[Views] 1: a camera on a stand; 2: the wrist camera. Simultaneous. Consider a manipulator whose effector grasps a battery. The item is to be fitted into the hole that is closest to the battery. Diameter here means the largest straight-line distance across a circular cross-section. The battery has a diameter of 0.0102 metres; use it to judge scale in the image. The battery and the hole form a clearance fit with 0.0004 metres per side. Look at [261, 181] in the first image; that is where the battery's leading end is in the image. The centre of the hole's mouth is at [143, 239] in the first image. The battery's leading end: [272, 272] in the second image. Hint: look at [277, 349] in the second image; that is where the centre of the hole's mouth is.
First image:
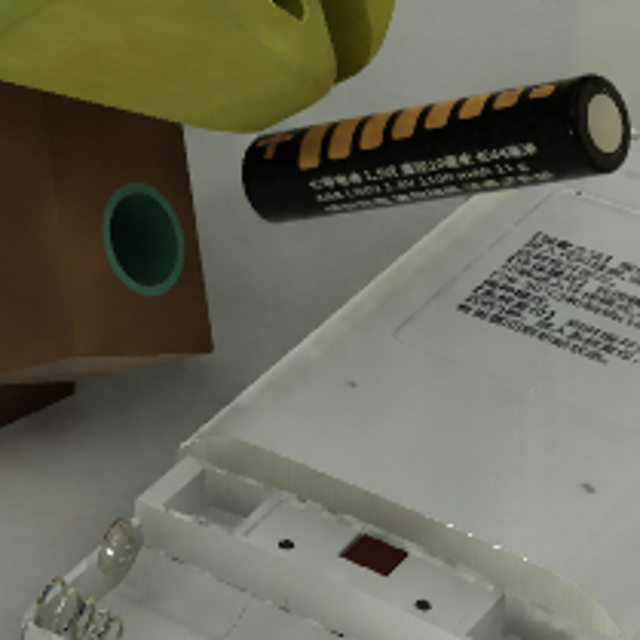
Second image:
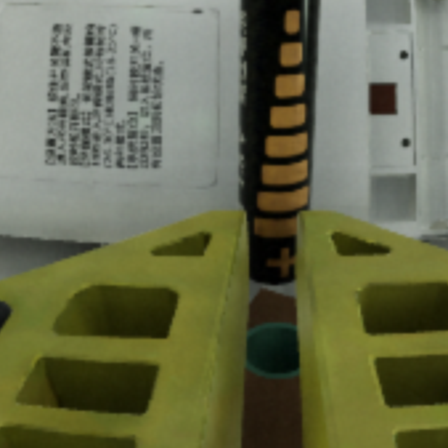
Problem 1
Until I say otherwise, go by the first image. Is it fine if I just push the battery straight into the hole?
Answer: No. Swing the battery's back end 4° up in the image, pivoting on its leading end. Move the battery 3.0 mm down in the image. Then push it straight in.

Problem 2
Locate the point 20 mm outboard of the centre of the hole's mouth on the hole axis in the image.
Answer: [273, 206]

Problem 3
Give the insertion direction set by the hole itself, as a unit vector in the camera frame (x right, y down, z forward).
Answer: [-0.65, 0.22, 0.72]

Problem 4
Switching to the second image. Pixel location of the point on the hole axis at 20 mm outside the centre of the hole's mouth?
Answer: [279, 256]

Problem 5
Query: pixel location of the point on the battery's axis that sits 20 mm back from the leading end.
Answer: [276, 152]

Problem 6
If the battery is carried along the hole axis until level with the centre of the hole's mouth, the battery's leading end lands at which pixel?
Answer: [272, 361]

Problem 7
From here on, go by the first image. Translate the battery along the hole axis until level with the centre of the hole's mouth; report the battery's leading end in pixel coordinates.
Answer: [138, 213]
